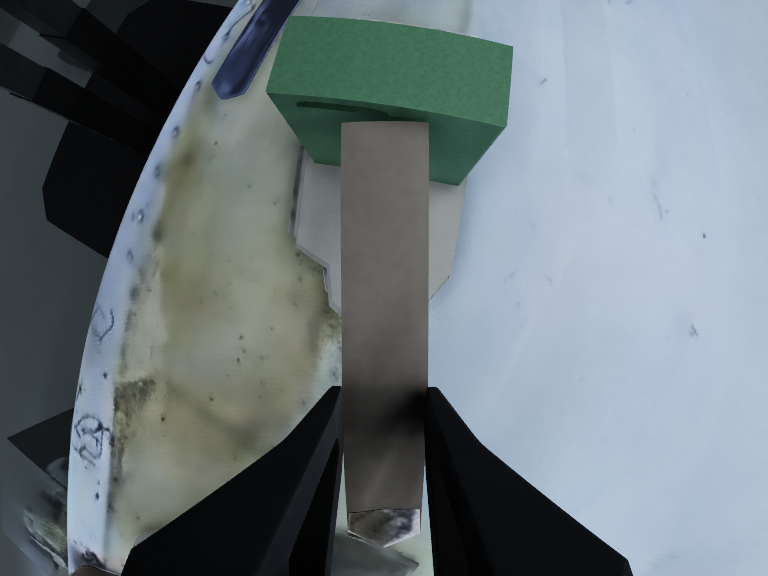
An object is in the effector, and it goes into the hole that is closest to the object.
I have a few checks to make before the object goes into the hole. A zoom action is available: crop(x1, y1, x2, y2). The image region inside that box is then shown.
crop(160, 0, 600, 440)
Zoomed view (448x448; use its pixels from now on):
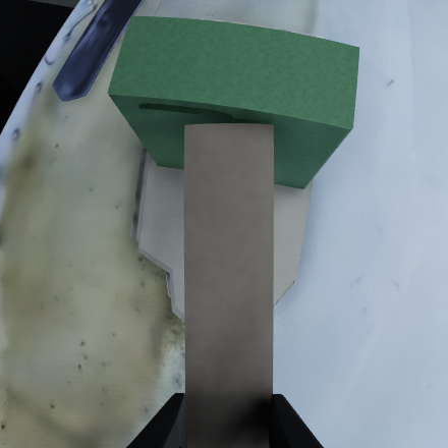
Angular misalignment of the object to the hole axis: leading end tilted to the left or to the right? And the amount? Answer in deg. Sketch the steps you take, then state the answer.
Leading end at (229, 124)
50 mm back along its center line: (229, 300)
If it were straight, that would be at (198, 298)
The difference has a component of 30.8 px to the right
At about 3.65 px/mm, that's 30.8 / 3.65 = 8.4 mm
Its tail end leans asin(8.4 / 50) = 10° that way, so its leading end points to the left
Final answer: left, 10°
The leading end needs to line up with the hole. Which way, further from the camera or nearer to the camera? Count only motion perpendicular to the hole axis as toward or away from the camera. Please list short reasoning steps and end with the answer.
Leading end at (229, 124), hole at (183, 109)
Gap along the axis ≈ 2.9 mm
Pushed straight in, it lands at (230, 115)
Its miss has a component of 2.8 px nearer to the camera
Scale that way ≈ 1.31 px/mm
Offset = 2.8 / 1.31 = 2.1 mm
Final answer: further
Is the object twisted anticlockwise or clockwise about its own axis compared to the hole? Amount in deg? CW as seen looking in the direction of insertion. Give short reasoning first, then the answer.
Across its leading end, its midline runs from (184, 125) to (273, 125)
Matched to the hole, that would run from (184, 125) to (273, 125)
So it's rolled about 0°
Final answer: 0°
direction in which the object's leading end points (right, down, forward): [0.00, -1.00, -0.06]
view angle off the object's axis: 69°
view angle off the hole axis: 68°
